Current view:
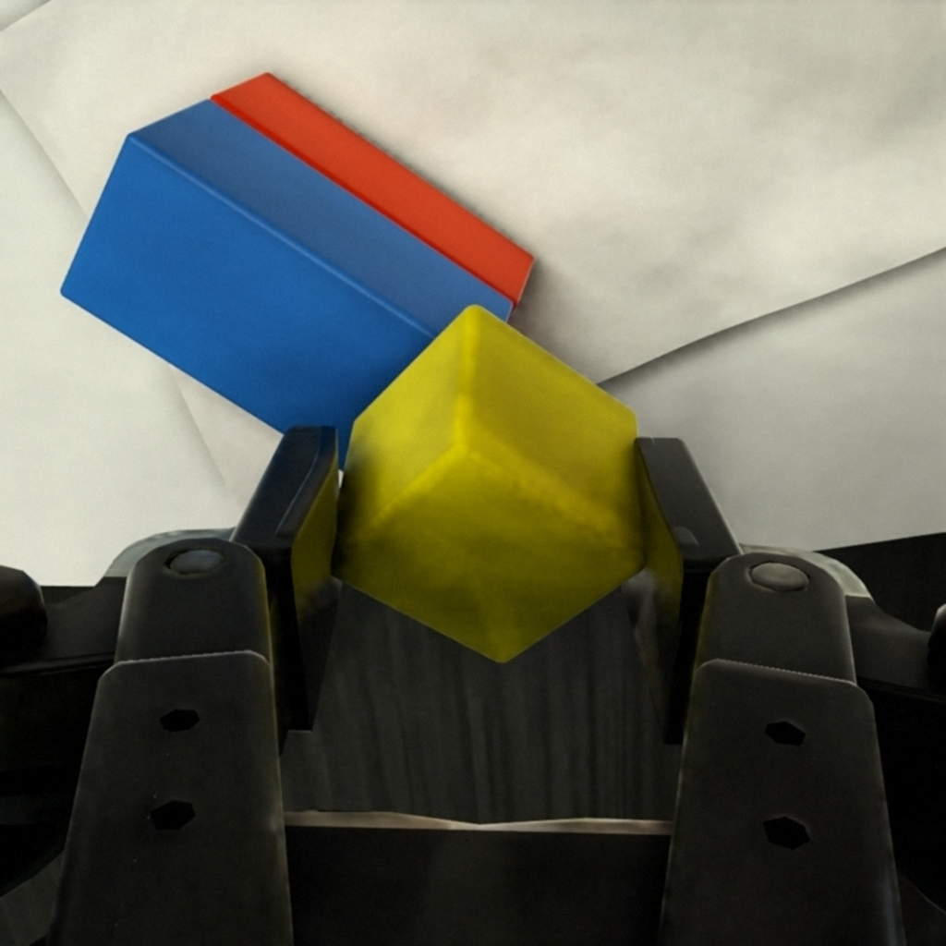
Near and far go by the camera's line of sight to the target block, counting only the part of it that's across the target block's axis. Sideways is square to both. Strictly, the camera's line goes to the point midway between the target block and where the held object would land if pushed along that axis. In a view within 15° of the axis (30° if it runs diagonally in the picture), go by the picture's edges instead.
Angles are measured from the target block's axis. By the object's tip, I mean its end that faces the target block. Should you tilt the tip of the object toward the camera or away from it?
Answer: away

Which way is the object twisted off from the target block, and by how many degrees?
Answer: Clockwise, 8°

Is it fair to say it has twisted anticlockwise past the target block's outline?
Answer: No

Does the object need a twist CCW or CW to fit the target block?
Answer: It needs an 8° twist CCW.

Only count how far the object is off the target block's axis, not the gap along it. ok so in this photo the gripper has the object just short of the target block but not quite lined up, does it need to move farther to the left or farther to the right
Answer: farther to the left

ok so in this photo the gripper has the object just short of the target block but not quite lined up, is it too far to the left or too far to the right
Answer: too far to the right

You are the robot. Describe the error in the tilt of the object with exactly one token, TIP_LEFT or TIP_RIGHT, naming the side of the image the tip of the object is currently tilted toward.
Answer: TIP_LEFT

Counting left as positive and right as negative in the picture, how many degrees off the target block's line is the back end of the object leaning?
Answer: -13°
